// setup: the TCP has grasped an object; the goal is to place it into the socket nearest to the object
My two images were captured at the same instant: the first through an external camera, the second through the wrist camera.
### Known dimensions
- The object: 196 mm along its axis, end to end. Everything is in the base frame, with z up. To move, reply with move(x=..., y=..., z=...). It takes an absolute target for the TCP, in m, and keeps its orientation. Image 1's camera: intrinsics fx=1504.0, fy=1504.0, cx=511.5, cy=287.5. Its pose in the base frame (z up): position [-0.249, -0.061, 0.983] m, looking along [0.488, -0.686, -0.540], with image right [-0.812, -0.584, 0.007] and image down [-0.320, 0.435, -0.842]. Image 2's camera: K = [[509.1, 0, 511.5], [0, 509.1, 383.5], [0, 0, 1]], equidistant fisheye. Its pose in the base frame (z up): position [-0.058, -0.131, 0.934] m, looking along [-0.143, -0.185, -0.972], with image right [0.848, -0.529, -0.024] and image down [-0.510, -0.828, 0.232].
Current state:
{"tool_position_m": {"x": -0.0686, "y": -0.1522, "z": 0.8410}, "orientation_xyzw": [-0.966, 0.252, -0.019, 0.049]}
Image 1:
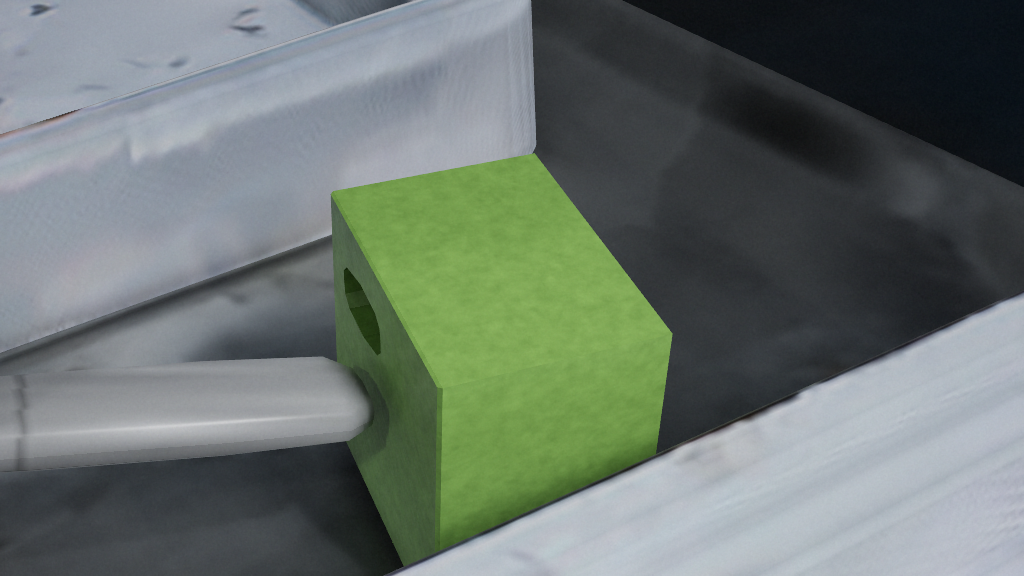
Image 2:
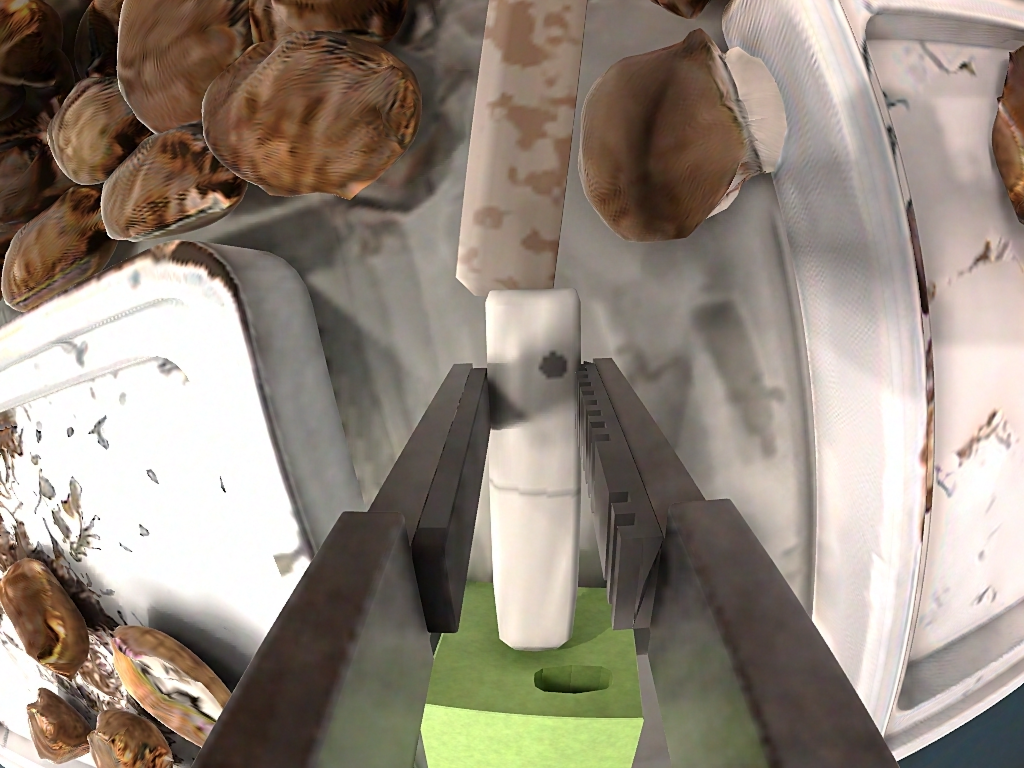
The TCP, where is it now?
{"x": -0.0686, "y": -0.1522, "z": 0.8410}

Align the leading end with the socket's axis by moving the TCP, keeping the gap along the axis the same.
move(x=-0.0602, y=-0.1574, z=0.8519)

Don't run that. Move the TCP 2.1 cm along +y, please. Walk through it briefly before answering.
Now at {"x": -0.0686, "y": -0.1522, "z": 0.8410}
Move by {"x": 0.0000, "y": 0.0210, "z": 0.0000}
x: -0.0686 + 0.0000 = -0.0686
y: -0.1522 + 0.0210 = -0.1312
z: 0.8410 + 0.0000 = 0.8410
Answer: move(x=-0.0686, y=-0.1312, z=0.8410)
